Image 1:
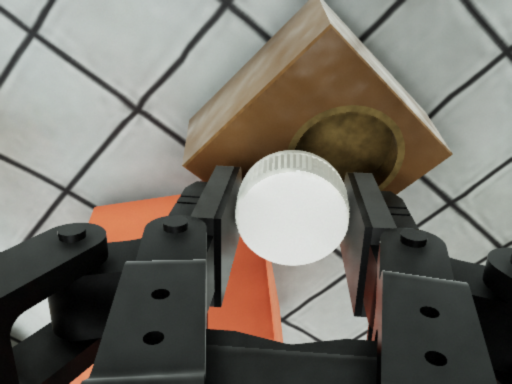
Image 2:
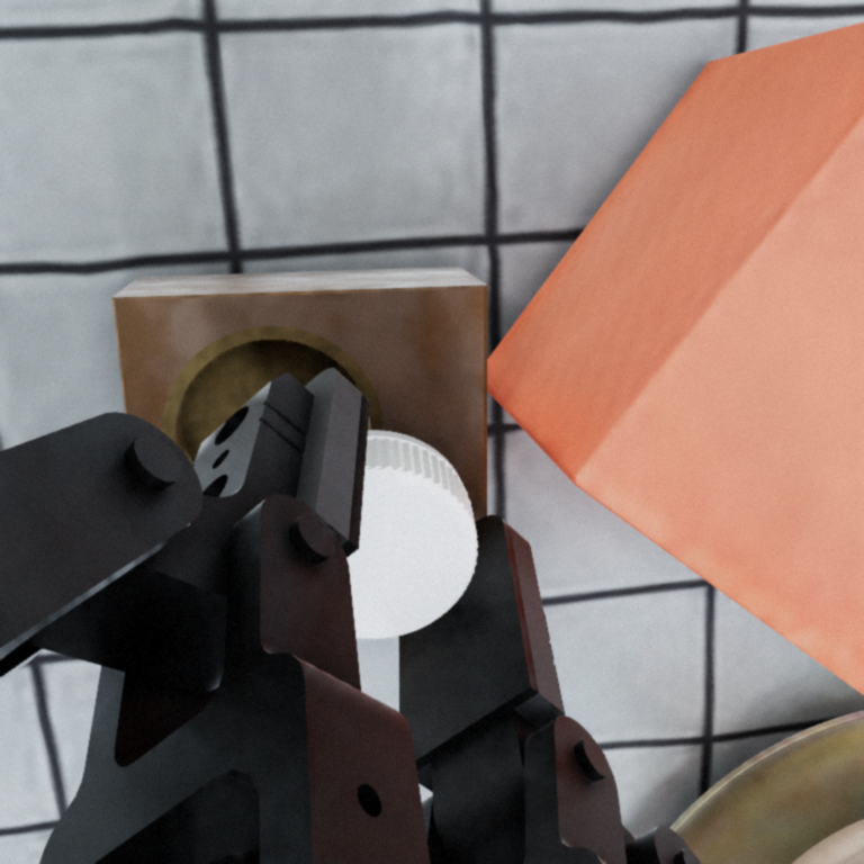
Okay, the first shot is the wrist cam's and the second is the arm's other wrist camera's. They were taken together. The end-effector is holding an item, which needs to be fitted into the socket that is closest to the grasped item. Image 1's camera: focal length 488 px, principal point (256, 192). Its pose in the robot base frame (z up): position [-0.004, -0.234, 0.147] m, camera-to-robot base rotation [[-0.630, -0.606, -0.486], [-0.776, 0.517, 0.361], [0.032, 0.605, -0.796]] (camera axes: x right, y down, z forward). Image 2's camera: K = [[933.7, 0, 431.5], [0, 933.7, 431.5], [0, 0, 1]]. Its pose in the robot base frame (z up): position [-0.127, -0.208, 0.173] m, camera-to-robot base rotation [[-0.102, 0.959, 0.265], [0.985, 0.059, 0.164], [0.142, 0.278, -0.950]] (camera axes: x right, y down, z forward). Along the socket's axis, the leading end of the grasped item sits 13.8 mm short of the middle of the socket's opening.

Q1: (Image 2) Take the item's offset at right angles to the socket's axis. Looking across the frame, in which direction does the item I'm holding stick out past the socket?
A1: To the right.

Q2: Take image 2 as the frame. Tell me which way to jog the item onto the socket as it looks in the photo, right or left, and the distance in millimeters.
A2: Left, 13.8 millimeters

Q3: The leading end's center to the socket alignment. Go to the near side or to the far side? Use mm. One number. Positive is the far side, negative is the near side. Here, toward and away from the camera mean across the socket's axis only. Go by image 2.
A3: -10.0

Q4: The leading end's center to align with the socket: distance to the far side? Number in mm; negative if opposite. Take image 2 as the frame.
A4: -10.0

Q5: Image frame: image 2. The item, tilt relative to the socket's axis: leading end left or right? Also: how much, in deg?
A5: 3 deg right

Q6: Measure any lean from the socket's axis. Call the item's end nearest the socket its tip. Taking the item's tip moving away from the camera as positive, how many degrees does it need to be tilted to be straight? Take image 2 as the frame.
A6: 11°

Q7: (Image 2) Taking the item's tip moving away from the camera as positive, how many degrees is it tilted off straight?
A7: -11°

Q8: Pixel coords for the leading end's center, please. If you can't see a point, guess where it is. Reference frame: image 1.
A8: (292, 198)

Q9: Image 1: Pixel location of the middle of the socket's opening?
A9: (345, 159)

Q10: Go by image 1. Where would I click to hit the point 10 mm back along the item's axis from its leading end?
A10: (292, 216)

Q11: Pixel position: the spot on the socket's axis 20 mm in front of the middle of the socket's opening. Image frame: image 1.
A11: (358, 201)

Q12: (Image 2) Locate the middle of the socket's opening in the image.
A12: (274, 434)

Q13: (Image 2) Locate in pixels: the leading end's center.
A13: (371, 514)

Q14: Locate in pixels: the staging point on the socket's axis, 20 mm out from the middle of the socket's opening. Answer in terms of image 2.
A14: (272, 474)

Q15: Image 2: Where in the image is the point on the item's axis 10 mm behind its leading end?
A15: (374, 552)

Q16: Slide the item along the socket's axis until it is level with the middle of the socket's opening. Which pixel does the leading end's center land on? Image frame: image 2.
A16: (365, 484)

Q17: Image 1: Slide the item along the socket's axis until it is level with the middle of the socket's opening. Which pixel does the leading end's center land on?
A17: (288, 170)
